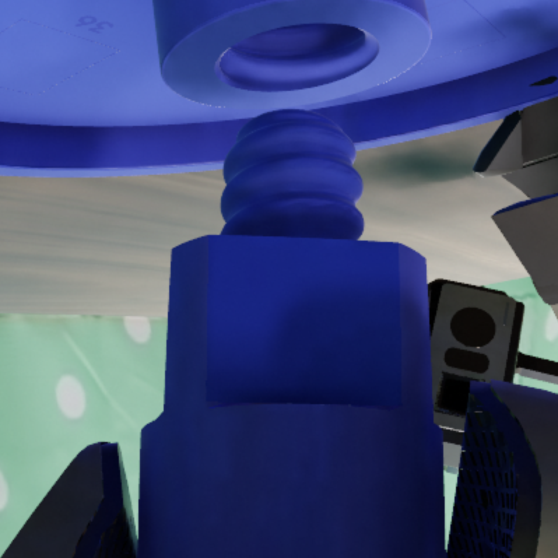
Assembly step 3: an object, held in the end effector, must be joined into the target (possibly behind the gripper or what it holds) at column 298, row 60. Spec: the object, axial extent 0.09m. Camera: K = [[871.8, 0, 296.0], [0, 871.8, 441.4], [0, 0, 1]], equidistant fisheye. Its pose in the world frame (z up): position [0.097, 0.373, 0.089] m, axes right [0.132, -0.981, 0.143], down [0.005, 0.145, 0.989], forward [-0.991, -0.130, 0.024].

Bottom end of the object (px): (291, 135)
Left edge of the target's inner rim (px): (218, 73)
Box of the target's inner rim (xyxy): [218, 25, 378, 91]
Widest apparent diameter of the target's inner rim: 161 px
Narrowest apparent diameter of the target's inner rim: 63 px
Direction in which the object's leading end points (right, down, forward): [0.00, -0.98, 0.18]
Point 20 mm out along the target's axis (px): (317, 176)
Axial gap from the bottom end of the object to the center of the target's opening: 11.4 mm
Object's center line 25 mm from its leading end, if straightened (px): (314, 285)
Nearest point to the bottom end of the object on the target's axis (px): (309, 125)
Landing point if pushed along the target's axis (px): (281, 71)

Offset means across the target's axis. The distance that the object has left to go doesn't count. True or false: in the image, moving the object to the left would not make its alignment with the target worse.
False

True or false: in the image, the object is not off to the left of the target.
False

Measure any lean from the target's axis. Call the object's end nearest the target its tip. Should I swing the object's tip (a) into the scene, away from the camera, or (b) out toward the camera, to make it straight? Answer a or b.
b

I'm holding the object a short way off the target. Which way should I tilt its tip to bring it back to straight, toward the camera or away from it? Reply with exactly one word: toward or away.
toward

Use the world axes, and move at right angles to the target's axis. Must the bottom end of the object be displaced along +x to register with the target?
Yes

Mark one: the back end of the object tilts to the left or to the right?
left

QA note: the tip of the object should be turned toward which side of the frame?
Left

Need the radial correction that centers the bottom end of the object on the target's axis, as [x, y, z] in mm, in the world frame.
[4.0, -2.3, 0.0]

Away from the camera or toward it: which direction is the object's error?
Away from the camera.

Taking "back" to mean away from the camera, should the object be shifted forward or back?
forward

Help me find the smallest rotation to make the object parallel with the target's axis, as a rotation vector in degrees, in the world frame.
[10, -11, 0]

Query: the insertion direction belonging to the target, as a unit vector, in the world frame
[0.00, 0.00, -1.00]
